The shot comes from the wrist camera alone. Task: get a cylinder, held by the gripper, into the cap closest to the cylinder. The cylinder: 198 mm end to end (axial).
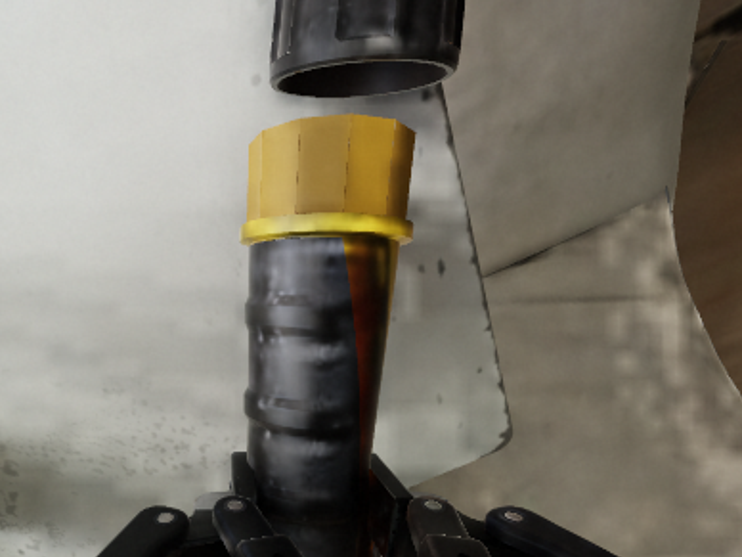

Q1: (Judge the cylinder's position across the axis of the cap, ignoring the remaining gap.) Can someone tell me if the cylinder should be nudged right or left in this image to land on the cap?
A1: It should be nudged right.
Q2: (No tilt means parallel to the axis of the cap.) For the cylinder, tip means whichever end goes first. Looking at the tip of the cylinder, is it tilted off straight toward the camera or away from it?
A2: Away
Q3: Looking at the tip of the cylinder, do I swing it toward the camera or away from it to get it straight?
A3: Toward
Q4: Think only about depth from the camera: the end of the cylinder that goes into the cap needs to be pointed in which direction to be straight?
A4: Toward the camera
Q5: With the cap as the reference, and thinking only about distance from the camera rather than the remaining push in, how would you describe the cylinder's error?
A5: Closer to the camera than the target
